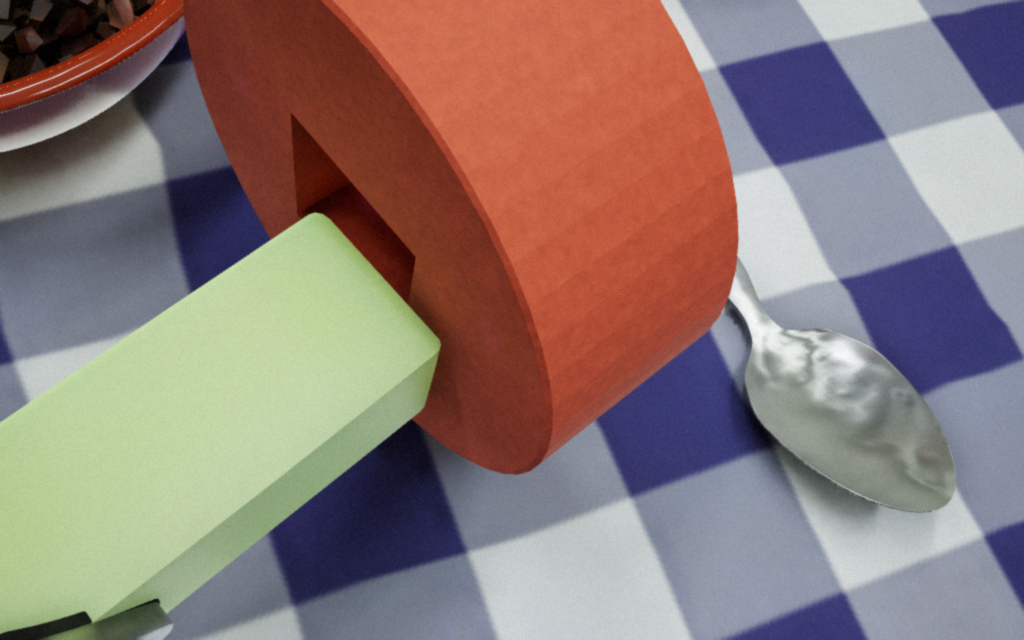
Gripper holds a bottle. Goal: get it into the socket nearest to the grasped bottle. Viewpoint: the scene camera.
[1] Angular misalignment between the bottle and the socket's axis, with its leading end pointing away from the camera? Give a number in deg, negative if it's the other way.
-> -1
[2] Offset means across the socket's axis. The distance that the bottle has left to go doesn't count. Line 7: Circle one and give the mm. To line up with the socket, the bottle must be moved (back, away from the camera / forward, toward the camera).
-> Forward, toward the camera, 4.7 mm
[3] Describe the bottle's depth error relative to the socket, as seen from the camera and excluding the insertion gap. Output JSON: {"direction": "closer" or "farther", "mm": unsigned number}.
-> {"direction": "farther", "mm": 4.7}
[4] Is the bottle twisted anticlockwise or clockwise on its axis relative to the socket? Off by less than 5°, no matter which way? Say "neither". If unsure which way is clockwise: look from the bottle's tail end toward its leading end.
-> neither
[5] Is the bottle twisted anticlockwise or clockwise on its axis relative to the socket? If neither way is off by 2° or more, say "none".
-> Clockwise
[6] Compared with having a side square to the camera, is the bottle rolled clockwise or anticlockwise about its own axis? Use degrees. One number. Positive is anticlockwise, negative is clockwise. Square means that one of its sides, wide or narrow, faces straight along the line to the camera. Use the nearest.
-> 17
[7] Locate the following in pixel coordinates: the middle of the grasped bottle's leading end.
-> [382, 309]
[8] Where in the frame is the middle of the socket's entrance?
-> [350, 232]
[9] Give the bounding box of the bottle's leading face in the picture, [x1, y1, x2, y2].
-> [326, 207, 447, 399]
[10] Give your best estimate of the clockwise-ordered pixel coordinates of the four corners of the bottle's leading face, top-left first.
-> [326, 207], [447, 342], [432, 399], [328, 281]
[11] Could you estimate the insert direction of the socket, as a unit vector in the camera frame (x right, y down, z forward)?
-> [0.75, -0.53, 0.39]
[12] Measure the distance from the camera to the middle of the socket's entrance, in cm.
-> 17.5 cm
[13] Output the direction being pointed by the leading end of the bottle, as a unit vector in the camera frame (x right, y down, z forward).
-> [0.73, -0.58, 0.36]
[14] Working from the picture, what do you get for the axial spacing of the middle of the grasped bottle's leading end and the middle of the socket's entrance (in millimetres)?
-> 1.1
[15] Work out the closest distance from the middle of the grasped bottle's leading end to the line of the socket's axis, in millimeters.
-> 15.0
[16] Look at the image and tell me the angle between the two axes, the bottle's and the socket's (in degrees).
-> 4
